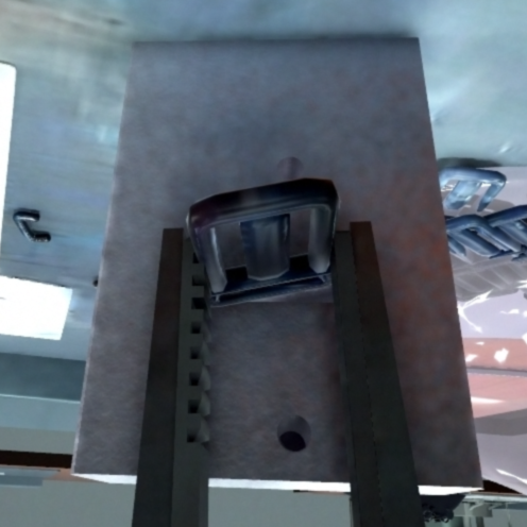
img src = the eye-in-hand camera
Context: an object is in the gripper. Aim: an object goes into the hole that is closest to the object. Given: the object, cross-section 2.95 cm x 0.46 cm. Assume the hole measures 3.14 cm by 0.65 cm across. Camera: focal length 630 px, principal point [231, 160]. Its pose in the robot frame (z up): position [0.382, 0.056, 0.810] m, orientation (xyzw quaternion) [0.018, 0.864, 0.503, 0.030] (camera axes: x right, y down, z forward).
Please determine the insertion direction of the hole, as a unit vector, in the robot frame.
[0.00, 1.00, 0.00]

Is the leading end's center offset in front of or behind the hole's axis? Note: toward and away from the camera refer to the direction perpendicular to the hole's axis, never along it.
In front

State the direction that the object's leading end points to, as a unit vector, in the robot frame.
[-0.01, 1.00, 0.01]

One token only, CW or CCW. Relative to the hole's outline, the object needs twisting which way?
CW

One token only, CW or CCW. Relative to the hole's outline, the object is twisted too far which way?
CCW

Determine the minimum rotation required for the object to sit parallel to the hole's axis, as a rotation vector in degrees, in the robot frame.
[-1, 0, -1]

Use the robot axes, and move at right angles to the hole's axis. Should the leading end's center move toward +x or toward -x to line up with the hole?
-x

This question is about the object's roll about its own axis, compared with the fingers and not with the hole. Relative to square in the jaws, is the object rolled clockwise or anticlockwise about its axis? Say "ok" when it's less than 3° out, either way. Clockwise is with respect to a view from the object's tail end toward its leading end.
Anticlockwise

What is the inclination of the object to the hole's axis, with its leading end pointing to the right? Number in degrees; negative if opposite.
1

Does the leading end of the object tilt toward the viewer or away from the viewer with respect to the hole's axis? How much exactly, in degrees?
Toward, 1°

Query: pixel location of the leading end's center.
[269, 290]

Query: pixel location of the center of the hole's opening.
[292, 287]

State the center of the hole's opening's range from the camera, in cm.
13.8 cm

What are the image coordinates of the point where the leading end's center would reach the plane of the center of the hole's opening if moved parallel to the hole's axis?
[269, 295]
